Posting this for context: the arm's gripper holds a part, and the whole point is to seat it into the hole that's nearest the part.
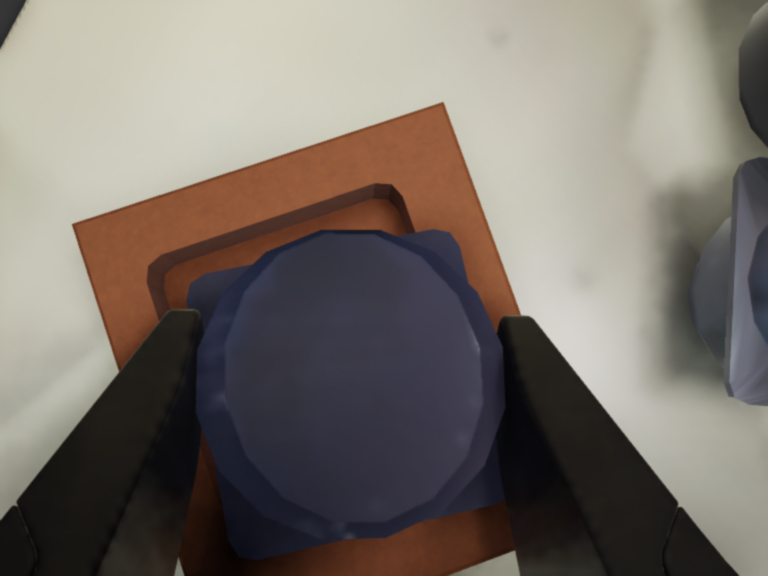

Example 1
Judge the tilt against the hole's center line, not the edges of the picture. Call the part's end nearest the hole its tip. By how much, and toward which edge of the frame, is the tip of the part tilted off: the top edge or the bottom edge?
5° toward the bottom edge
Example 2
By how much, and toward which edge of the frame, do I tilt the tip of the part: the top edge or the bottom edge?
5° toward the top edge
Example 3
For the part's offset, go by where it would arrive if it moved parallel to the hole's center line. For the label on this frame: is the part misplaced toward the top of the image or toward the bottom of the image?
Bottom
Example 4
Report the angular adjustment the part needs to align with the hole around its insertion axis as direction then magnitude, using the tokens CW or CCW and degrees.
CCW 7
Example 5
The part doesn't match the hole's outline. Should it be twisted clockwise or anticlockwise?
anticlockwise
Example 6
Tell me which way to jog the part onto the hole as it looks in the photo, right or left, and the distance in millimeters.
Left, 6 millimeters
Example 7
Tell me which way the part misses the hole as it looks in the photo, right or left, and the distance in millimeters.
Right, 6 millimeters
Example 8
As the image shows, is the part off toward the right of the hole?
Yes
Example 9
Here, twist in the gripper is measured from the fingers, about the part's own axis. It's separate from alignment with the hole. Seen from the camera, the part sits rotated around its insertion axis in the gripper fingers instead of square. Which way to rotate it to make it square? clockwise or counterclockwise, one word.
clockwise
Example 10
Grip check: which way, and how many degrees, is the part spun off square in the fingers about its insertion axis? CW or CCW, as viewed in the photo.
CCW 12°
